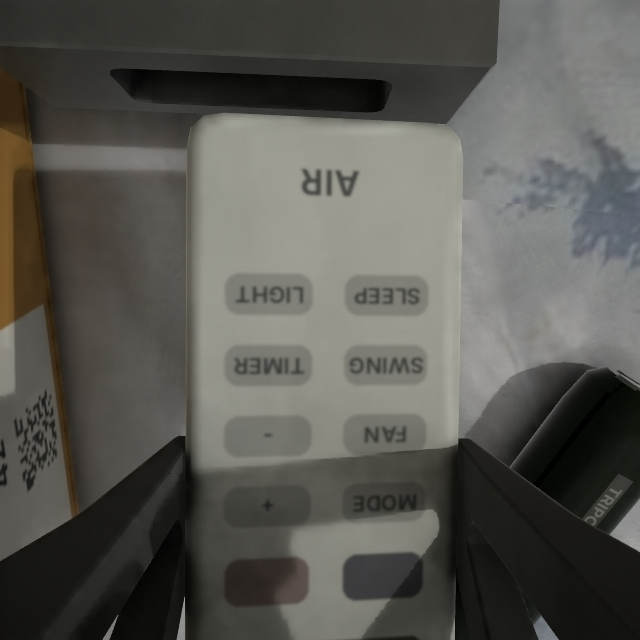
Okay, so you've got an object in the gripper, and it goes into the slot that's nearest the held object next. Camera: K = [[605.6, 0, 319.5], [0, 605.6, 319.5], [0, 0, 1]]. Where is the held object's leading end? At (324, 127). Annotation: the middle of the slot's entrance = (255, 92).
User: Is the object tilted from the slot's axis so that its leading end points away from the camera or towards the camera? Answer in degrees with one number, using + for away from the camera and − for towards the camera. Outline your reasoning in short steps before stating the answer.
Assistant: Leading end at (324, 127)
50 mm back along its center line: (321, 407)
If it were straight, that would be at (313, 406)
The difference has a component of 0.6 px towards the camera
At about 1.09 px/mm, that's 0.6 / 1.09 = 0.6 mm
Its tail end leans asin(0.6 / 50) = 1° that way, so its leading end points away from the camera
So: 1

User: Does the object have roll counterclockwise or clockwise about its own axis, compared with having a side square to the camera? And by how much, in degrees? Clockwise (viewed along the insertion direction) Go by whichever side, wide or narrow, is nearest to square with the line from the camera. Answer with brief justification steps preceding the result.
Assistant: Across its leading end, its midline runs from (200, 121) to (442, 132)
Square to the camera, that would run from (202, 126) to (446, 128)
So it's rolled about 8° clockwise
So: clockwise, 8 degrees

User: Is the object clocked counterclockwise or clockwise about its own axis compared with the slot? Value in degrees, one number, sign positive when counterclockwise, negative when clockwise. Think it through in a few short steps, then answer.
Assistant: Across its leading end, its midline runs from (200, 121) to (442, 132)
Matched to the slot, that would run from (202, 125) to (446, 129)
So it's rolled about 7° clockwise
So: -7

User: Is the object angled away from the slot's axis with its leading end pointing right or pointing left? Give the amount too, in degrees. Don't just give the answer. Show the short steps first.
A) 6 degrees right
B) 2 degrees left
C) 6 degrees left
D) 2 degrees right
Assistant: Leading end at (324, 127)
50 mm back along its center line: (321, 407)
If it were straight, that would be at (313, 406)
The difference has a component of 7.7 px right
At about 5.53 px/mm, that's 7.7 / 5.53 = 1.4 mm
Its tail end leans asin(1.4 / 50) = 2° that way, so its leading end points left
So: B

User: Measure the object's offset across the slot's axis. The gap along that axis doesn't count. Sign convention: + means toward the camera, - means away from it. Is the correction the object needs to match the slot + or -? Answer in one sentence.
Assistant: The correction is -.

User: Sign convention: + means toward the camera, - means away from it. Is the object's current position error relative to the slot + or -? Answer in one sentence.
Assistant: The error is +.

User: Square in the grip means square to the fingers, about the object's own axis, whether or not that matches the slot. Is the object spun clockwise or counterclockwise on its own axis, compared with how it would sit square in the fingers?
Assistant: clockwise
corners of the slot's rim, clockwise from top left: (103, 67), (395, 80), (382, 113), (135, 102)
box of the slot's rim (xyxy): [103, 67, 395, 113]
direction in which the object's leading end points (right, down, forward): [0.01, -1.00, -0.03]
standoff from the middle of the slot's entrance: 6.4 mm
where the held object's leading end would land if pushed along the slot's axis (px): (325, 90)
